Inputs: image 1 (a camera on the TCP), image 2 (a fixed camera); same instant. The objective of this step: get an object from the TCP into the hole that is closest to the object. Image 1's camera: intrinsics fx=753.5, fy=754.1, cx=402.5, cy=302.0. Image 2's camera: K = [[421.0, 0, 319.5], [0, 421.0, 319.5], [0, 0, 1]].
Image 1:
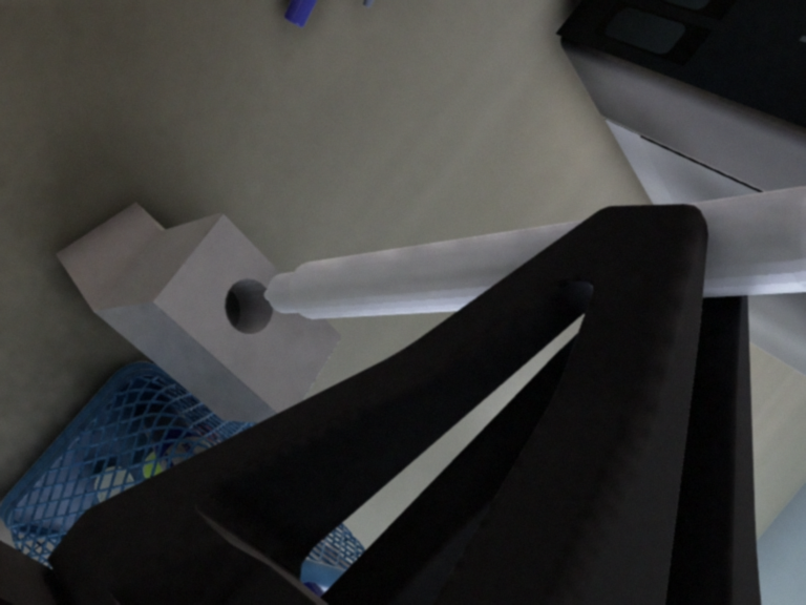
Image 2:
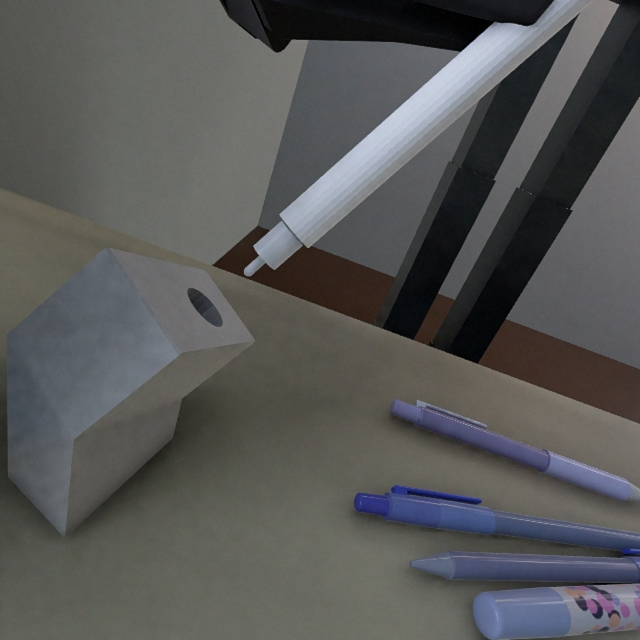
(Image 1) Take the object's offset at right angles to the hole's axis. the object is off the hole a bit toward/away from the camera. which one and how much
toward, 3.6 mm
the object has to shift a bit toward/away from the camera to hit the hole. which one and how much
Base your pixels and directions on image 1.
away, 3.6 mm
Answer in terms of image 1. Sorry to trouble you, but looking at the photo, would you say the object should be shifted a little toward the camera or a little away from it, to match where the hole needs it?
away
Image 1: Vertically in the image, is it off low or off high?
High
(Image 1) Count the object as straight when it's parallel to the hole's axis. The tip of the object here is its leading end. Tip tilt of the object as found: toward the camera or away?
As found, the tip is tilted 2° away from the camera.
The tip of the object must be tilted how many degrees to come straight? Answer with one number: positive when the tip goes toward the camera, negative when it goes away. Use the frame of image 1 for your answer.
+2°
